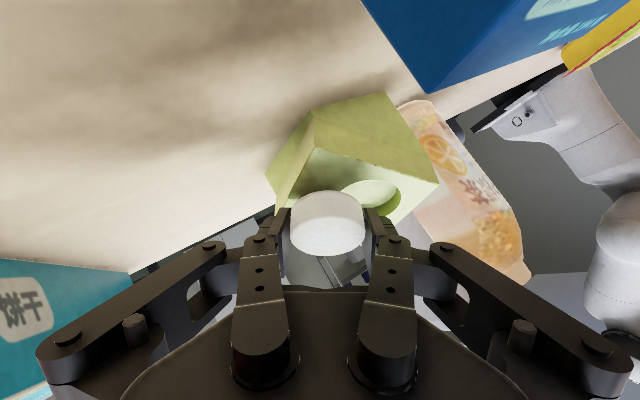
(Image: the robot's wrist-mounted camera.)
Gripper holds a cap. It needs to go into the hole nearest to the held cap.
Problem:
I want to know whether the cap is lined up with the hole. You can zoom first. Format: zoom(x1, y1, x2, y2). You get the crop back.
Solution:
zoom(190, 50, 480, 340)
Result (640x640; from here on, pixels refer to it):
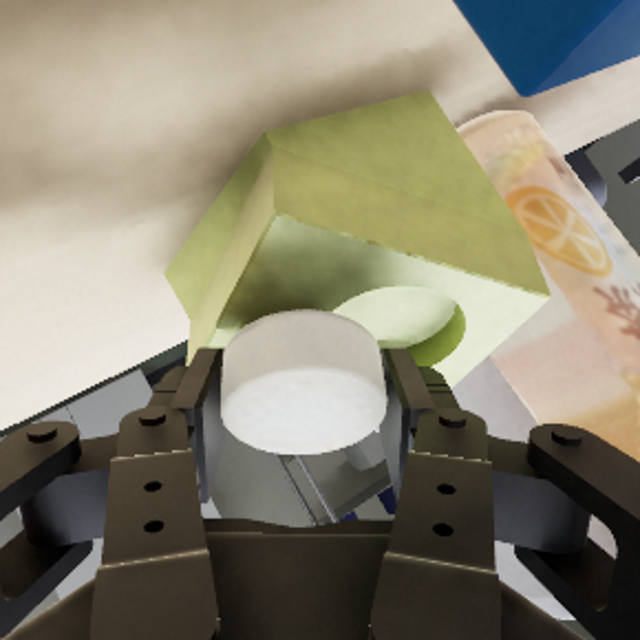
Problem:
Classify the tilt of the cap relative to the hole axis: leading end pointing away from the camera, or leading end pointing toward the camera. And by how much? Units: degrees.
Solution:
1° toward
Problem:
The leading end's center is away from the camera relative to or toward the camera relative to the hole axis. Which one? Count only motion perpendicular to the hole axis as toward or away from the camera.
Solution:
Toward
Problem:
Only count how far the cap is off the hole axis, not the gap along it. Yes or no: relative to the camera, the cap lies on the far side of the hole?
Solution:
No
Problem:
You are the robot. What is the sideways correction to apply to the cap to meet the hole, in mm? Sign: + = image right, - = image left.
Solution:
+24.0 mm
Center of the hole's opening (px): (391,336)
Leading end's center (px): (300,359)
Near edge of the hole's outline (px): (390,286)
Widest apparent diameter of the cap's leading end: 156 px
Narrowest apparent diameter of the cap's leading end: 92 px
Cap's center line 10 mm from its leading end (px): (302,393)
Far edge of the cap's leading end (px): (310,400)
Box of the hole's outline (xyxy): [318, 286, 466, 378]
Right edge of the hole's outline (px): (466,328)
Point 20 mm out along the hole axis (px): (402,398)
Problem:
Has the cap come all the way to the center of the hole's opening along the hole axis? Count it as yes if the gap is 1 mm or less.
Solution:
No
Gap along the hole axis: 13.4 mm
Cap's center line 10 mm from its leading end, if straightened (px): (302,392)
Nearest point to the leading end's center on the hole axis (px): (398,376)
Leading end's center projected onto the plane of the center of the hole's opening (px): (298,318)
